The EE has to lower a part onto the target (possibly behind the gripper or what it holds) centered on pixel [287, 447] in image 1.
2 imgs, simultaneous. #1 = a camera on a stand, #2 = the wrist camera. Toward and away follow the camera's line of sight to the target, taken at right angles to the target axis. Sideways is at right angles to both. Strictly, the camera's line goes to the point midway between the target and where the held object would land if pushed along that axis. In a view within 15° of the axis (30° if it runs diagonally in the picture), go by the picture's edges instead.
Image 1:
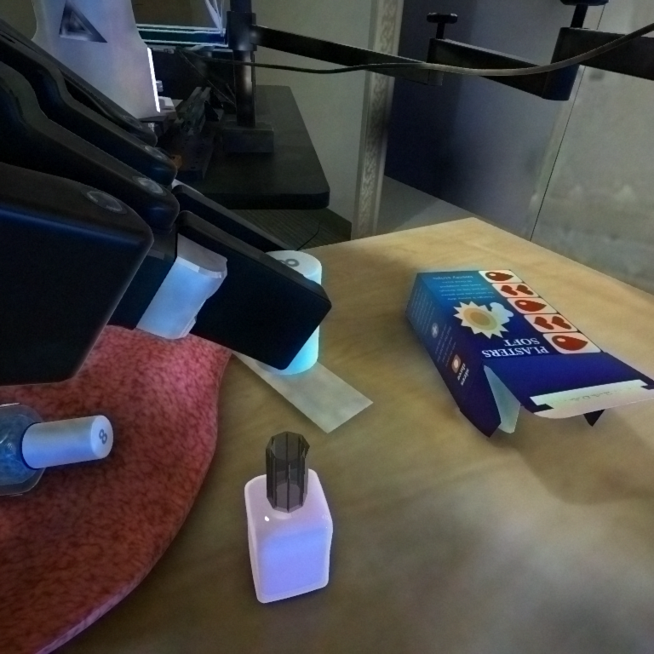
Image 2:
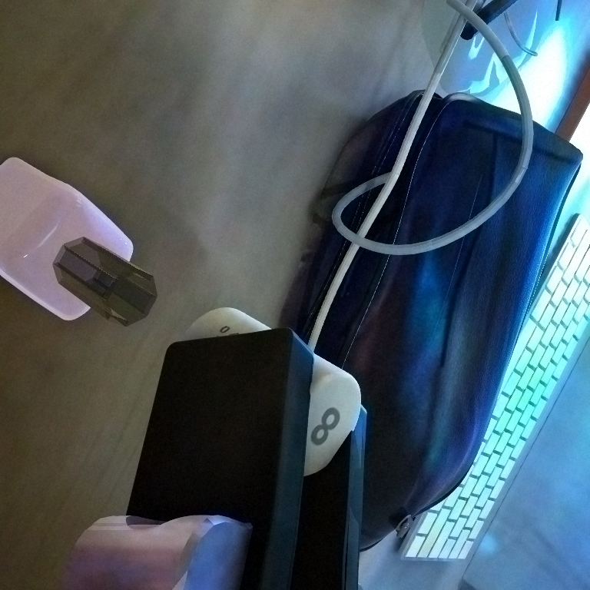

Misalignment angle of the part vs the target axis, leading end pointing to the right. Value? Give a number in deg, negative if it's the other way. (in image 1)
-1
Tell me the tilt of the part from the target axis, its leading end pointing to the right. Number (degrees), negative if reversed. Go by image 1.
-1
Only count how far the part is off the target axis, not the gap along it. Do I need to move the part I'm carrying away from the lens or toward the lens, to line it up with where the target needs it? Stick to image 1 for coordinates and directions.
I need to move it toward the lens.
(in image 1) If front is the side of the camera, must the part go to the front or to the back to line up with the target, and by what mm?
To the front, 3.3 mm.
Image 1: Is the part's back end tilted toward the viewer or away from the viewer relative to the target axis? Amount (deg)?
away, 1 degree
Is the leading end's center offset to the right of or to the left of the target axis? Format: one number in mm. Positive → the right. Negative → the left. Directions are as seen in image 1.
-0.7
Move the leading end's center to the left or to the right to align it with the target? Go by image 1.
right
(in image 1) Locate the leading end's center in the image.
[285, 354]
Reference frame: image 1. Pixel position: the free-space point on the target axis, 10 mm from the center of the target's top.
[287, 424]
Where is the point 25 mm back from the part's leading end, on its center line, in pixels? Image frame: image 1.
[286, 272]
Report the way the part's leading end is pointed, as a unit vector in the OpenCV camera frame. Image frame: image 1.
[-0.06, 0.84, 0.54]
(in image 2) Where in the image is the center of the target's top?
[130, 297]
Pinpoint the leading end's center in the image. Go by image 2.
[214, 353]
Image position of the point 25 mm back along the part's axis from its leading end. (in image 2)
[313, 418]
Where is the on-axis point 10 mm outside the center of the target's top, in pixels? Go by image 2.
[155, 314]
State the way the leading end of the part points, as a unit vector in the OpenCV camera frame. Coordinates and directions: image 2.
[-0.69, -0.33, 0.65]
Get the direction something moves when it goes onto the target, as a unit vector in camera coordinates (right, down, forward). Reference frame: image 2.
[-0.68, -0.35, 0.64]
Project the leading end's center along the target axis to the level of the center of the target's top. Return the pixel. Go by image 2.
[121, 289]
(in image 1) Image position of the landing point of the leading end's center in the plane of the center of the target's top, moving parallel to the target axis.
[285, 439]
